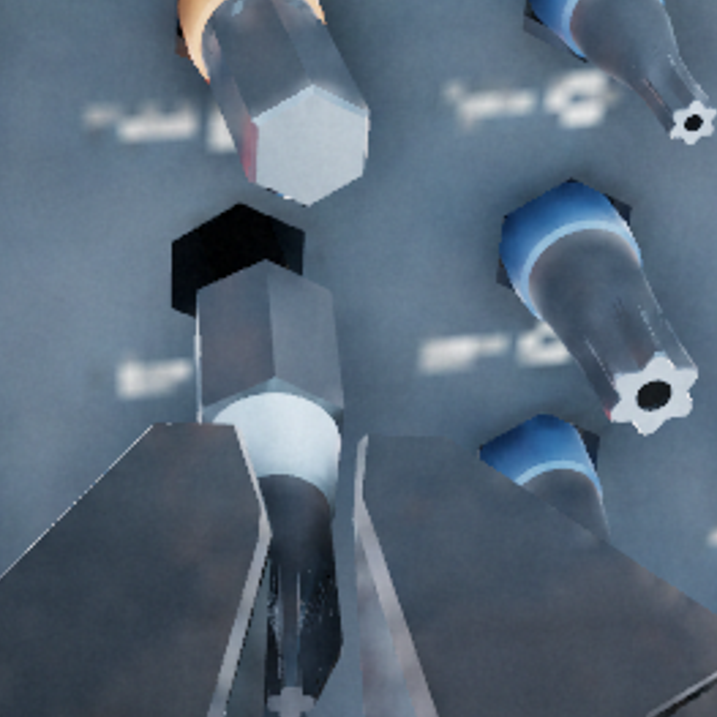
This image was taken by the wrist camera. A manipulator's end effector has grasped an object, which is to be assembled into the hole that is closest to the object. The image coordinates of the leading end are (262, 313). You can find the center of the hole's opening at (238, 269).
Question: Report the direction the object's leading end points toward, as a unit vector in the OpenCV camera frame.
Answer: [0.01, -0.62, 0.78]
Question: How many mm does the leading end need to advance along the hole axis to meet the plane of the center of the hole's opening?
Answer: 11 mm
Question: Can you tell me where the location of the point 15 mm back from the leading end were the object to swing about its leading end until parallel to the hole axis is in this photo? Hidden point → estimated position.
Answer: (331, 496)
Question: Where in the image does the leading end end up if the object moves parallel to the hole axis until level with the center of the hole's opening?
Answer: (218, 198)
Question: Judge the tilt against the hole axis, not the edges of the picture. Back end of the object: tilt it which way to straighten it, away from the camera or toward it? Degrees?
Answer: Toward the camera, 2.2°
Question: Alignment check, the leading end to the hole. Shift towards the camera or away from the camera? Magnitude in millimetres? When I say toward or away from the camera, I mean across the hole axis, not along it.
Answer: 5 mm away
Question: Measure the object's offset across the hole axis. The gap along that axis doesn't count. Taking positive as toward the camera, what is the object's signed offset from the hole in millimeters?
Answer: +5 mm
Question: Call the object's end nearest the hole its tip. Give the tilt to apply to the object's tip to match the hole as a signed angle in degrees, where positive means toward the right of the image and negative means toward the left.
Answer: -10.0°
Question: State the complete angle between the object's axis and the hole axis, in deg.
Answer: 10.2
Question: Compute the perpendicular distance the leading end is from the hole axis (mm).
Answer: 5
